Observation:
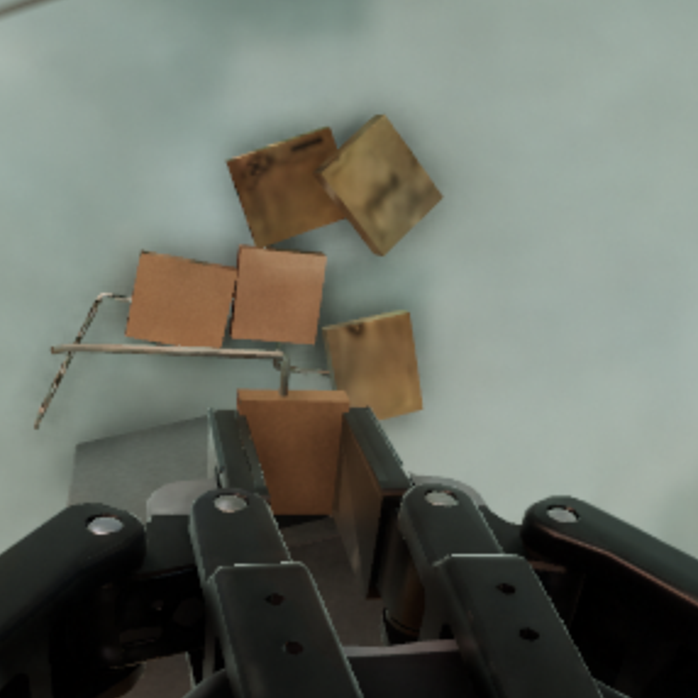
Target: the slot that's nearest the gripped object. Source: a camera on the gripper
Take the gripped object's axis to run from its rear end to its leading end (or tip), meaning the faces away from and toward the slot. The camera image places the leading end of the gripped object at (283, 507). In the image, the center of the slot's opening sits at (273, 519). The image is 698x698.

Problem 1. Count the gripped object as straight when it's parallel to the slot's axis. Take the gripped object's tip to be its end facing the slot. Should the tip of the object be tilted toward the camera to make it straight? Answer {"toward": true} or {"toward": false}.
{"toward": true}
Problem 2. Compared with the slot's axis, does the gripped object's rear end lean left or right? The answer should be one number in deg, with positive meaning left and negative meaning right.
-14
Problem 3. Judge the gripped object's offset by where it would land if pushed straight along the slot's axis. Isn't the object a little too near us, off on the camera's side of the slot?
Yes
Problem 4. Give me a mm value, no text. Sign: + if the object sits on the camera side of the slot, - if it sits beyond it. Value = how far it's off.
4.5
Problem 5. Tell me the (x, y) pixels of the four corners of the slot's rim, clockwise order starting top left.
(214, 522), (325, 497), (334, 516), (218, 542)
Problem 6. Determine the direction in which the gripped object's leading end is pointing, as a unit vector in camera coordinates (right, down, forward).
[-0.03, 0.92, 0.39]
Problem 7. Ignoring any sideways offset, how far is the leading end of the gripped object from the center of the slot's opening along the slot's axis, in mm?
4.8 mm
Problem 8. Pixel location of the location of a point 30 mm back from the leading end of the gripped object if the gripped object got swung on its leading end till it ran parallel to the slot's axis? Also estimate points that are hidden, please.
(256, 369)
